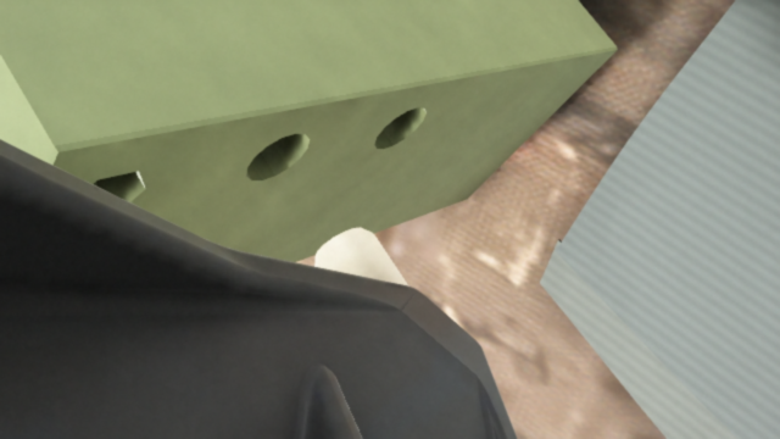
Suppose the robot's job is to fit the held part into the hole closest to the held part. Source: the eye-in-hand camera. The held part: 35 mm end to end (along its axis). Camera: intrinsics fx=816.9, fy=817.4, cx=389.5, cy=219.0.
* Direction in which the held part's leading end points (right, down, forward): [-0.54, -0.81, 0.22]
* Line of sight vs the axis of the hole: 68°
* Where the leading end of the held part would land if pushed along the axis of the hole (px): [277, 151]
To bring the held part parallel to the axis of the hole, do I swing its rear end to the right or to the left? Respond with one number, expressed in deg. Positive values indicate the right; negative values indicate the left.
+1
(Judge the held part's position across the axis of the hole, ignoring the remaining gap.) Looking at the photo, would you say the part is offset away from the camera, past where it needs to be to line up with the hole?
No
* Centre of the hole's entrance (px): [278, 157]
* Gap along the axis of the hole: 13 mm
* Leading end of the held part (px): [336, 240]
